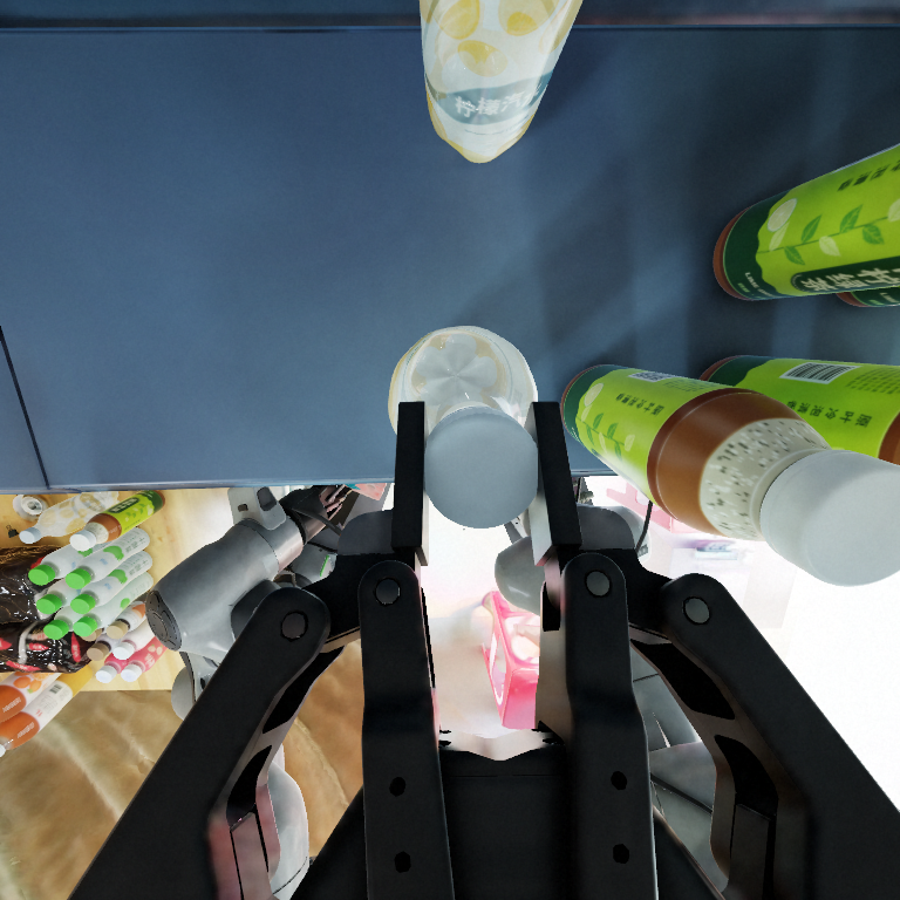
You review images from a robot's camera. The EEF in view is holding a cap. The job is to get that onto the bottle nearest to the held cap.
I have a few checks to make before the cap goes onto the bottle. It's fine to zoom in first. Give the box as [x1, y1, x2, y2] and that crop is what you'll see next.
[380, 360, 580, 560]
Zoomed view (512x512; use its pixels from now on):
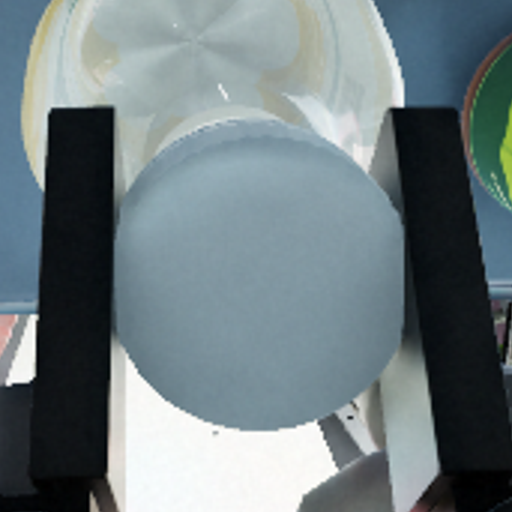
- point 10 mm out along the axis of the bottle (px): (245, 246)
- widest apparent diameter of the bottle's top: 221 px
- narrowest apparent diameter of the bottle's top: 210 px
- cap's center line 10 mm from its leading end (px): (258, 279)
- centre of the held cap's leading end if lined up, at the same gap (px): (242, 230)
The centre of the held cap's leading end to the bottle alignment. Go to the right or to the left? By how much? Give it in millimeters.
0.2 mm left
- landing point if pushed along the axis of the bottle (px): (246, 243)
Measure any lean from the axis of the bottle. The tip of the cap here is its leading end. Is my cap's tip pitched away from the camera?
Yes.
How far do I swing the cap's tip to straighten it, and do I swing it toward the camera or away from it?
5°, toward the camera
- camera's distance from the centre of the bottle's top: 11.6 cm
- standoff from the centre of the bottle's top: 4.6 mm
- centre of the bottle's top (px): (239, 219)
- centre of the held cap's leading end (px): (249, 255)
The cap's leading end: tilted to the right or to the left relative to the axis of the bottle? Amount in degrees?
2° left
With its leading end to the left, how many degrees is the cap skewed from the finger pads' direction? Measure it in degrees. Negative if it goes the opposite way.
1
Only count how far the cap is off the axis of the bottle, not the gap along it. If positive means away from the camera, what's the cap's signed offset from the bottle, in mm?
+2.9 mm
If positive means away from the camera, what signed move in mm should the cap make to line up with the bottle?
-2.9 mm
